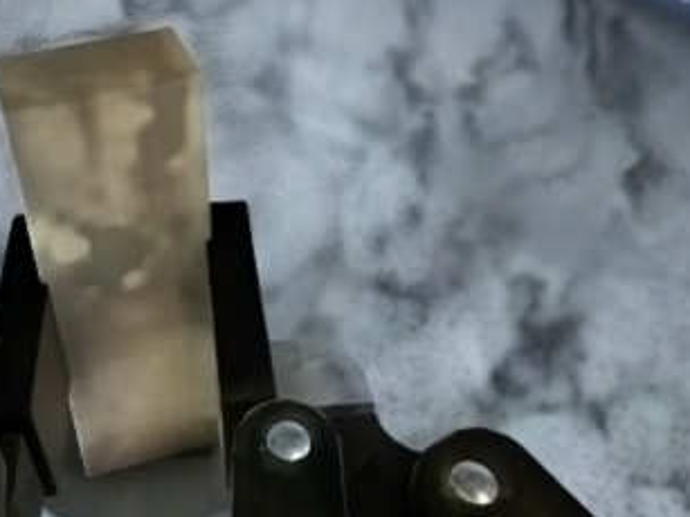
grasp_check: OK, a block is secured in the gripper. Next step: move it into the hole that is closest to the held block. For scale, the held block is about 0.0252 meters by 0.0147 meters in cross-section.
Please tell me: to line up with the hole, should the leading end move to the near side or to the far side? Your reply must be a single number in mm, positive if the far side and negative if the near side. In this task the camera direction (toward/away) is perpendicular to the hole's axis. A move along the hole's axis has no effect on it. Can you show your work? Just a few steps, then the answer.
Leading end at (147, 426), hole at (143, 422)
Gap along the axis ≈ 1.8 mm
Pushed straight in, it lands at (149, 433)
Its miss has a component of 12.0 px to the near side
Scale that way ≈ 4.12 px/mm
Offset = 12.0 / 4.12 = 2.9 mm
Final answer: 2.9
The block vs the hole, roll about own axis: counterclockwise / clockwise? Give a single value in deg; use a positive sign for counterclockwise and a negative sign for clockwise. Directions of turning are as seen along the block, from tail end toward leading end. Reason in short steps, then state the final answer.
Across its leading end, its midline runs from (80, 445) to (212, 409)
Matched to the hole, that would run from (80, 426) to (215, 427)
So it's rolled about 19° counterclockwise
Final answer: 19
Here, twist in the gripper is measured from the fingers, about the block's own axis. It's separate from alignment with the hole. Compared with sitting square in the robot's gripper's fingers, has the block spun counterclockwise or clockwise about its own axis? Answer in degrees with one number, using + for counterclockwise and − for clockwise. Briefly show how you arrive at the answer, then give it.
Across its leading end, its midline runs from (80, 445) to (212, 409)
Square in the fingers, that would run from (80, 431) to (215, 422)
So it's rolled about 14° counterclockwise
Final answer: 14
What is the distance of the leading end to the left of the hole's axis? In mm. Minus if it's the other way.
-0.6
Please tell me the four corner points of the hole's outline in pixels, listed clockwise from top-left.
(81, 391), (215, 389), (212, 456), (66, 458)
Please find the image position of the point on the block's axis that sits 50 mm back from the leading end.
(116, 217)
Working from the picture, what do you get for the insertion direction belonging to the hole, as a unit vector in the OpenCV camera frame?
[0.09, 0.86, 0.51]
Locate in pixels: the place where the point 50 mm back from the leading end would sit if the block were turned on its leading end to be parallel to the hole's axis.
(109, 199)
